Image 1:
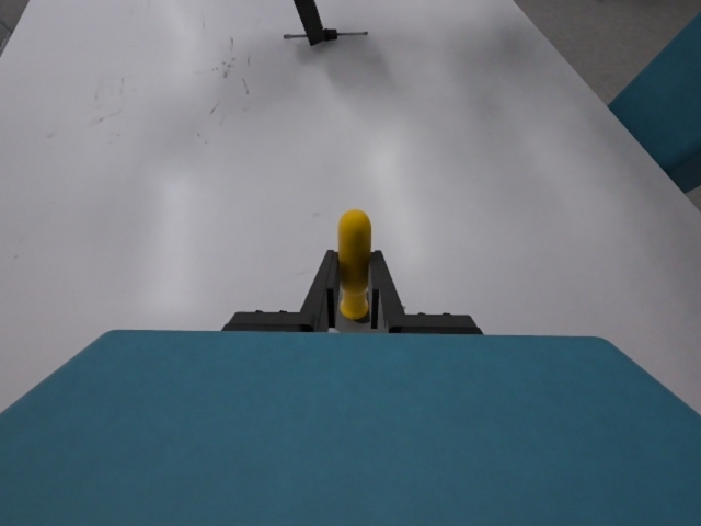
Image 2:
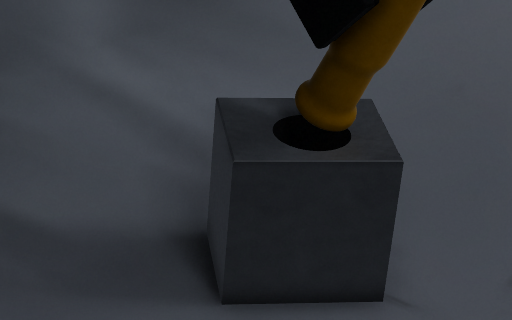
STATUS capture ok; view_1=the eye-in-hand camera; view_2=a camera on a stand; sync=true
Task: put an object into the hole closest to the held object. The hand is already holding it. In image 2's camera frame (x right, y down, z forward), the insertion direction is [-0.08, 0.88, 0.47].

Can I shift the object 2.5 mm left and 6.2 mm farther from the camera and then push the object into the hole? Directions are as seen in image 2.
No. That move goes the wrong way. Tilt the object's rear end 19 degrees left and 14 degrees farther from the camera, pivoting on its leading end. Move the object 2.5 mm left and 6.2 mm closer to the camera. Then push it straight in.
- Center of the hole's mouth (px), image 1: (362, 306)
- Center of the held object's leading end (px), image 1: (354, 308)
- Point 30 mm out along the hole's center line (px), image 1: (366, 294)
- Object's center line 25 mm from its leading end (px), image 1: (354, 283)
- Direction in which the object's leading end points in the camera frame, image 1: [0.01, 0.73, 0.68]
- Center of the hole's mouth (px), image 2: (311, 132)
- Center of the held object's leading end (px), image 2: (322, 110)
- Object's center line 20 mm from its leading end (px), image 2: (350, 62)
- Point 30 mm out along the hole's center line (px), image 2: (322, 38)
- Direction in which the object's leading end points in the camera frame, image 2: [-0.37, 0.66, 0.65]
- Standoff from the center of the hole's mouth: 4.7 mm
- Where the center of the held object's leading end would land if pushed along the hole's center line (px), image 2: (321, 124)
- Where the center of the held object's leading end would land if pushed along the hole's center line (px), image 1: (353, 310)
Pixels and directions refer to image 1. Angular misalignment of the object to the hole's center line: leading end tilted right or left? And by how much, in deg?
2 degrees right
